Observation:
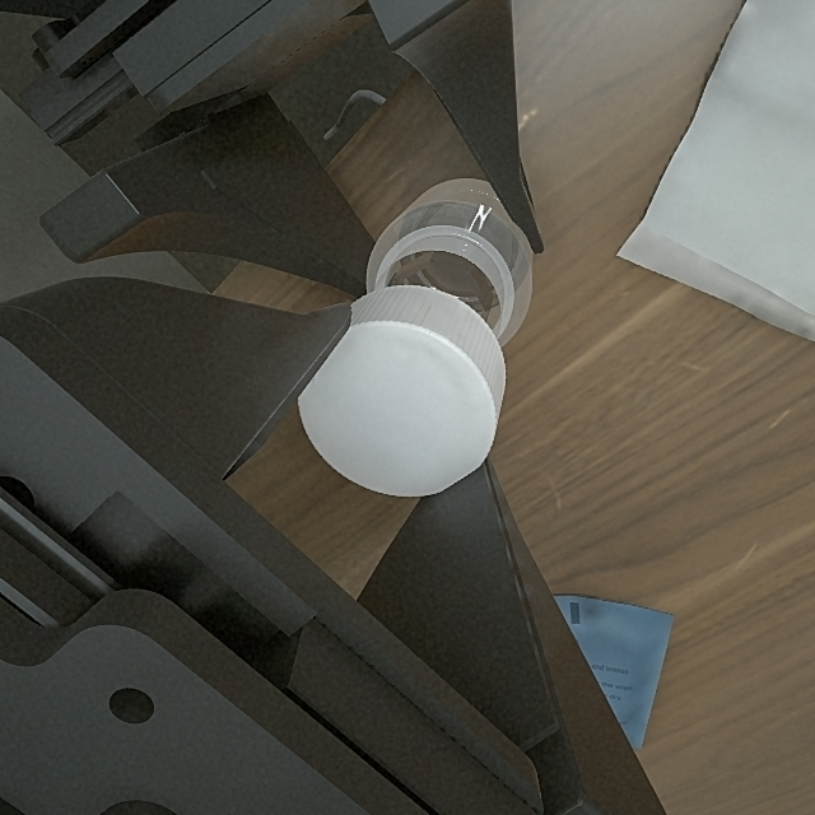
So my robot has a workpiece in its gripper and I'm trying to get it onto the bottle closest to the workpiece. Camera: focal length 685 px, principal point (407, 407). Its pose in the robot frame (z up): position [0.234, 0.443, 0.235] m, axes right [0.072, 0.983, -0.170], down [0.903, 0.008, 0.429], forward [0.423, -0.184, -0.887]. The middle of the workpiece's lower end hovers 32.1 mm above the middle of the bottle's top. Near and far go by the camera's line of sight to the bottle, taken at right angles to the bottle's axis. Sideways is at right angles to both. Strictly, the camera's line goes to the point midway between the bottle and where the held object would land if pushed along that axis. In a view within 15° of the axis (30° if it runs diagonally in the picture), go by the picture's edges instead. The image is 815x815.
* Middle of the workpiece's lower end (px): (414, 371)
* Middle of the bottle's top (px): (436, 313)
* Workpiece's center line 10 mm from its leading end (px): (403, 395)
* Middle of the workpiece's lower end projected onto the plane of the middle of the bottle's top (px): (435, 321)
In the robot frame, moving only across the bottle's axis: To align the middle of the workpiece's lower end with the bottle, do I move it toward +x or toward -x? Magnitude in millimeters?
1.9 mm -x
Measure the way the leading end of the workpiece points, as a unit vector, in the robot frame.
[-0.08, 0.05, -1.00]
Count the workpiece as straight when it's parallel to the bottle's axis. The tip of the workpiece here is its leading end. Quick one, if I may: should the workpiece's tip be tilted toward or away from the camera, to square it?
Away
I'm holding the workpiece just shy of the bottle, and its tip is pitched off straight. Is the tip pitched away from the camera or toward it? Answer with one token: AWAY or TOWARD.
TOWARD
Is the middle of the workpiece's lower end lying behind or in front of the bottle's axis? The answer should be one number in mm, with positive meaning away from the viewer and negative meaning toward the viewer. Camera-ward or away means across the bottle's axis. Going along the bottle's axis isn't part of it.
1.9
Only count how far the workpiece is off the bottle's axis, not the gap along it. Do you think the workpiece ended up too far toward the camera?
No
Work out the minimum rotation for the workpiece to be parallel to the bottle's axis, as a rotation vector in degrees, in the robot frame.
[-3, -4, 0]
